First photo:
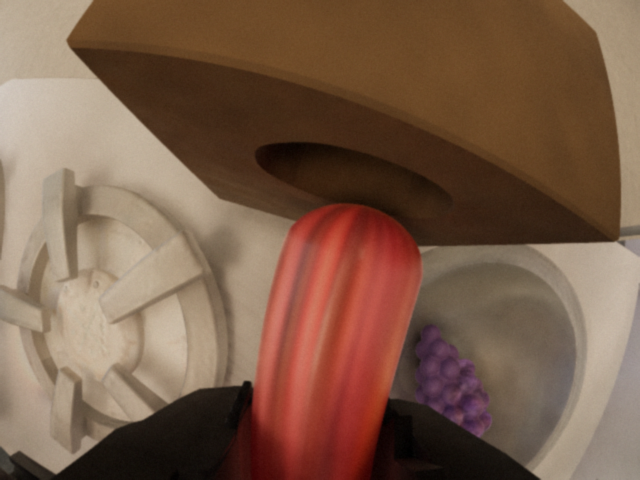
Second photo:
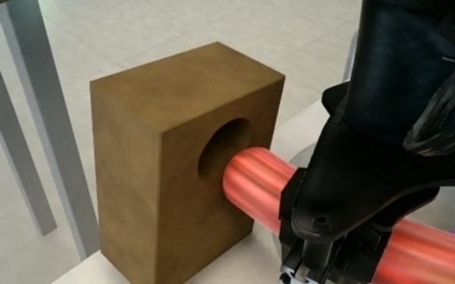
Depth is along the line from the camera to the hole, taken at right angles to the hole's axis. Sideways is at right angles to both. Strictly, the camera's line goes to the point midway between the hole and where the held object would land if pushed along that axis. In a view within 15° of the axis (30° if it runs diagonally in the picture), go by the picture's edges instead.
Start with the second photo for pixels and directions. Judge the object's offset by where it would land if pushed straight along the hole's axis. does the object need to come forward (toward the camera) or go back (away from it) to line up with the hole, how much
forward, 8.6 mm

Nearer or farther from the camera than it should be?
farther

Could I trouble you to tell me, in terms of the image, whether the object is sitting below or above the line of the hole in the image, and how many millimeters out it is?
Below, 5.4 mm

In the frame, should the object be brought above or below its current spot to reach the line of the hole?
Above

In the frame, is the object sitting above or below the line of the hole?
Below

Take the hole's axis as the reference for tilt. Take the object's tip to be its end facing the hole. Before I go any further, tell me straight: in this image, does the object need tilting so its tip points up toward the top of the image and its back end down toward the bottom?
Yes

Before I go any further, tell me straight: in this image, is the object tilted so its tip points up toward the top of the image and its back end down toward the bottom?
No

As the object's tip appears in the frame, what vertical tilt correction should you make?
Tip tilted up

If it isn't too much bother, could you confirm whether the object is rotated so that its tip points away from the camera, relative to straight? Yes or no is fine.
No

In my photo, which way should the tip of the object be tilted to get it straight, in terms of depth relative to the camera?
Away from the camera

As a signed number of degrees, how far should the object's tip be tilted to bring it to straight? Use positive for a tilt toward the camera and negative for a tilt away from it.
-9°
